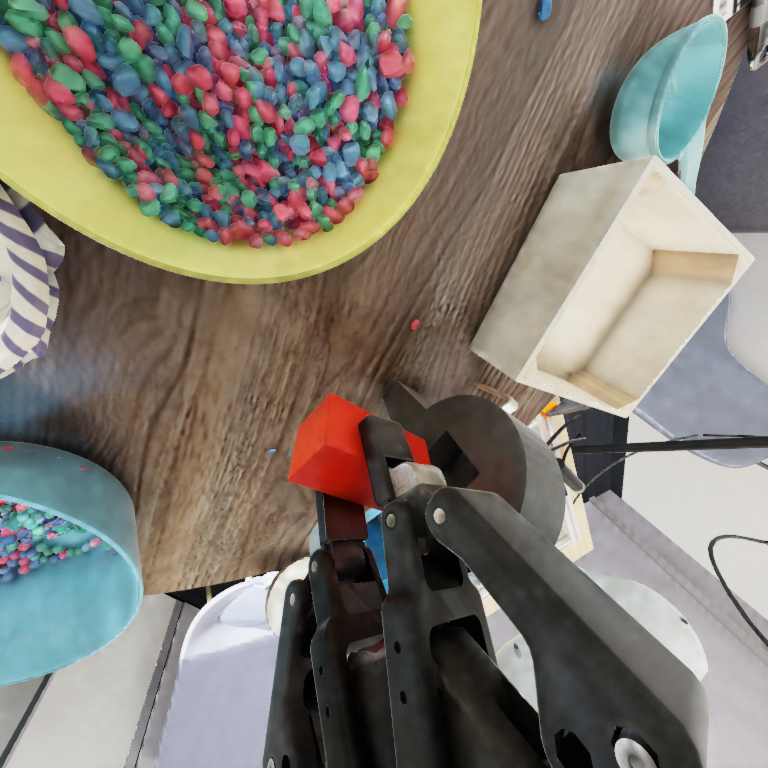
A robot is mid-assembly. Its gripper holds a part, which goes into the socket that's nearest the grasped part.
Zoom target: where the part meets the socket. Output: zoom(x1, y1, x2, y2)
zoom(260, 380, 560, 680)
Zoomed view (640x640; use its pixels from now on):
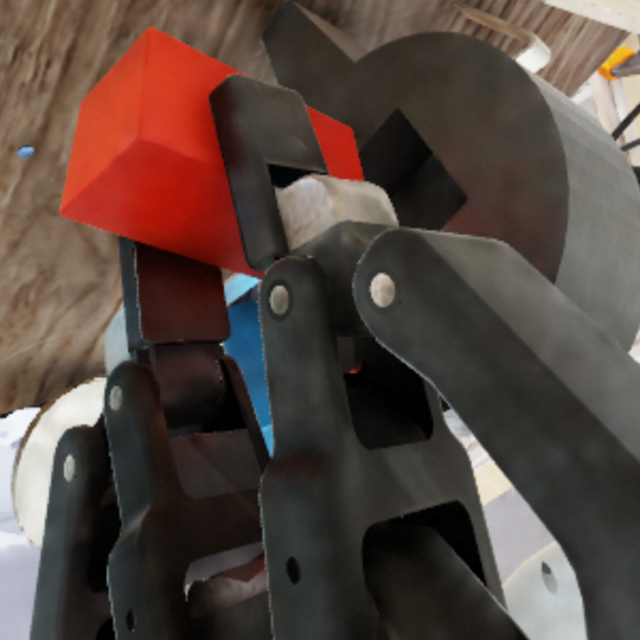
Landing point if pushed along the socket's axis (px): (363, 223)
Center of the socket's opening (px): (384, 199)
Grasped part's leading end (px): (323, 207)
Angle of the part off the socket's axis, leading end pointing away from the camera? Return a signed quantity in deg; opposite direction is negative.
-1
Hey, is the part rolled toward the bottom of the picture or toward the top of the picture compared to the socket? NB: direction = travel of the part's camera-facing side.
Down
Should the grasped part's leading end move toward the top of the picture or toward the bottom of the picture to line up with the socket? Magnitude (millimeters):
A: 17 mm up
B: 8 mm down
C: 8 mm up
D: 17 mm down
C
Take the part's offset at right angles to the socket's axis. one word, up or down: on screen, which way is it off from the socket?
down
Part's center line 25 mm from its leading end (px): (242, 173)
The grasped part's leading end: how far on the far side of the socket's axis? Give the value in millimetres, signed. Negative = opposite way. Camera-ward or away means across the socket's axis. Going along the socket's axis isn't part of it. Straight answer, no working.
4
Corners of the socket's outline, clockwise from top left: (397, 106), (469, 200), (370, 305), (318, 198)
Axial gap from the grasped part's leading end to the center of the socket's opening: 14 mm
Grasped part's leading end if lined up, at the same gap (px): (344, 181)
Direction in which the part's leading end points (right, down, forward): [0.77, 0.45, 0.46]
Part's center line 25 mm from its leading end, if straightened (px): (243, 174)
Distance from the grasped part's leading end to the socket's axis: 9 mm
